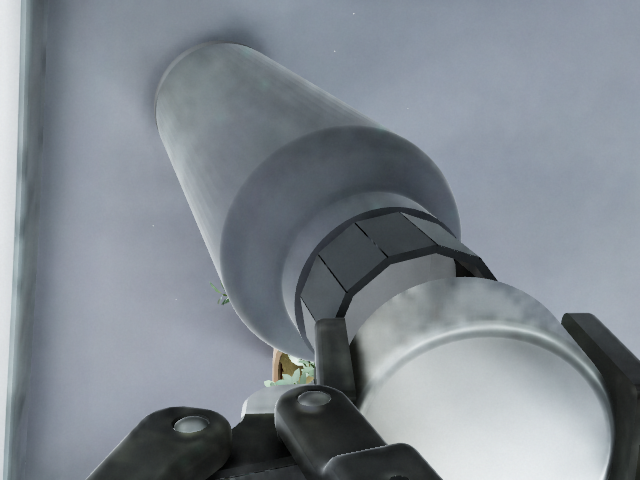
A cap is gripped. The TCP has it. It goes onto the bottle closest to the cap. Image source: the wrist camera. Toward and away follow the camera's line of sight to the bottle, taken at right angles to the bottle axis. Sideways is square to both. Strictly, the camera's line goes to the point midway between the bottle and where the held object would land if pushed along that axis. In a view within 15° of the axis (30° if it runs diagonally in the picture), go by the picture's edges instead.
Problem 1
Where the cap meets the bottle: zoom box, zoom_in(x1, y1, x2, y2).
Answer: zoom_in(240, 90, 630, 480)
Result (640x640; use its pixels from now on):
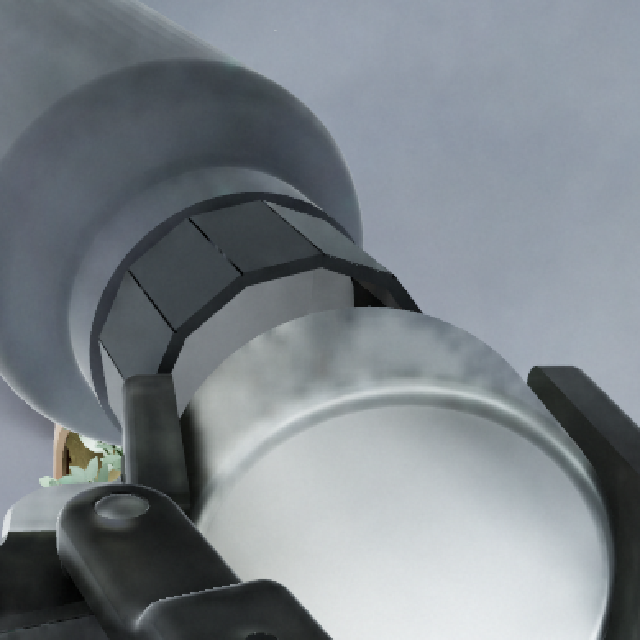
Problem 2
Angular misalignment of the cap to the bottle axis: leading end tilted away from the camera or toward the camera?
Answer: away
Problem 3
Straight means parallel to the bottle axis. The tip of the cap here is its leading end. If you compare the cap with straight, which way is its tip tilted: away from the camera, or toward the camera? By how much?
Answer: Away from the camera, 15 degrees
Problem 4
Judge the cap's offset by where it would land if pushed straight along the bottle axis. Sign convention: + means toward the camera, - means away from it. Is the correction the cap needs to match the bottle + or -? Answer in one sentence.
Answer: The correction is +.
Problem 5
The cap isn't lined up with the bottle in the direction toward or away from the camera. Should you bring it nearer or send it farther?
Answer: Nearer
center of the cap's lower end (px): (357, 490)
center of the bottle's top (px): (296, 404)
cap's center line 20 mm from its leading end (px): (388, 573)
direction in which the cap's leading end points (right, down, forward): [0.00, -0.27, 0.96]
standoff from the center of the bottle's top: 14.6 mm
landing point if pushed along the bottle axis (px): (310, 435)
